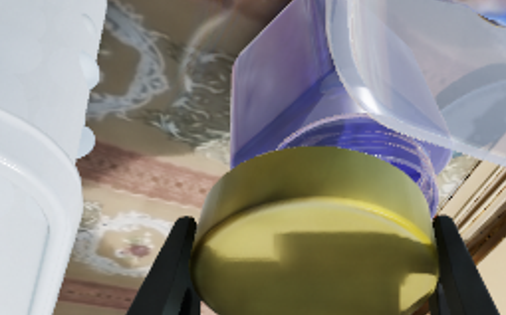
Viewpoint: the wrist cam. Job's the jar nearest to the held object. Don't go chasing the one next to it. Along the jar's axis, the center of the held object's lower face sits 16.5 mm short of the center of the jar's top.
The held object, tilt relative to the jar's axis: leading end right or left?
right
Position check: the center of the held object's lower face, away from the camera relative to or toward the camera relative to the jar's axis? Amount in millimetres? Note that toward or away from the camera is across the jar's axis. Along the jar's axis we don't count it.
toward, 19.7 mm
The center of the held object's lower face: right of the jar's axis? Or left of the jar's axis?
left
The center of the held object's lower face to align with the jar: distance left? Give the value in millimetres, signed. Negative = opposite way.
-11.5
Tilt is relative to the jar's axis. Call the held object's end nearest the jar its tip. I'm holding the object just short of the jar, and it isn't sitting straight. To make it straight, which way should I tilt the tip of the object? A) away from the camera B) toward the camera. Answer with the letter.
B
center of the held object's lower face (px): x=316, y=228
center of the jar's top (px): x=356, y=215
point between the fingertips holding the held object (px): x=316, y=224
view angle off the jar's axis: 53 deg
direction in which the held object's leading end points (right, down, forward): [-0.03, -0.65, 0.76]
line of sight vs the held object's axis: 52 deg
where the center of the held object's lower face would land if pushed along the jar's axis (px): x=310, y=180
